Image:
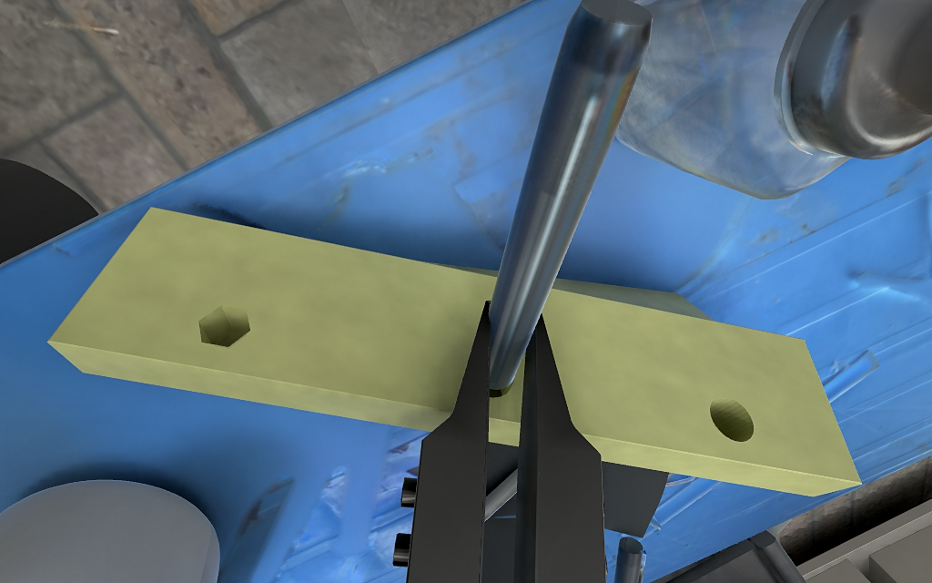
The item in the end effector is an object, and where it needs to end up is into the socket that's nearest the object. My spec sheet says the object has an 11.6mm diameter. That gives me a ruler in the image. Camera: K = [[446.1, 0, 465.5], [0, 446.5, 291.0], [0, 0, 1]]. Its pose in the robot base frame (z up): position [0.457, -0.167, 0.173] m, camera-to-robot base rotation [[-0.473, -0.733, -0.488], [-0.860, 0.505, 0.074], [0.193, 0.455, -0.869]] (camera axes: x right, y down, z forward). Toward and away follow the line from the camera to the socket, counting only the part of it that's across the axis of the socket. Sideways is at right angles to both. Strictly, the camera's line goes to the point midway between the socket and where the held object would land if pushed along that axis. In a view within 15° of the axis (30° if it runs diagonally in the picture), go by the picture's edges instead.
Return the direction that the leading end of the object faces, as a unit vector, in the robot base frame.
[-0.78, 0.47, -0.42]
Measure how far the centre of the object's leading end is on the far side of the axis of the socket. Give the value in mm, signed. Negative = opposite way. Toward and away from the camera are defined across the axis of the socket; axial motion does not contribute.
-0.4
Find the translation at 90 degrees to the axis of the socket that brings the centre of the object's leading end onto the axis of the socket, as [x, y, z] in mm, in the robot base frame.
[0.2, -0.1, -0.5]
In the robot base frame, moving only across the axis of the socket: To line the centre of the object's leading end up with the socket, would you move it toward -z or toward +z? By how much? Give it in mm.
-z, 0.5 mm
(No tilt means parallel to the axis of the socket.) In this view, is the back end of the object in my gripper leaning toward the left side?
Yes
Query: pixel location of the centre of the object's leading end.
(494, 370)
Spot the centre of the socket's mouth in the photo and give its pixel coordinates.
(490, 374)
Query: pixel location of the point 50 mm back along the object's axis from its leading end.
(537, 244)
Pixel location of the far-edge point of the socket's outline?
(500, 356)
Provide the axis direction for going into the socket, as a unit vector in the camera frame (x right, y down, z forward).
[-0.18, 0.57, 0.80]
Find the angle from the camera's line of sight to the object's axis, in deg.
30 degrees
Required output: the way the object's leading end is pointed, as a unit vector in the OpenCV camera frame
[-0.11, 0.62, 0.78]
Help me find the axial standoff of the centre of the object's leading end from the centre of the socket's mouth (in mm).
3.8 mm
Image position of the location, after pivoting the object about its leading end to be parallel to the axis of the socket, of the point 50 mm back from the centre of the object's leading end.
(556, 256)
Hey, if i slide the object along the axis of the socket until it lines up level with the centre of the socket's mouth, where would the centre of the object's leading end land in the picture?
(491, 376)
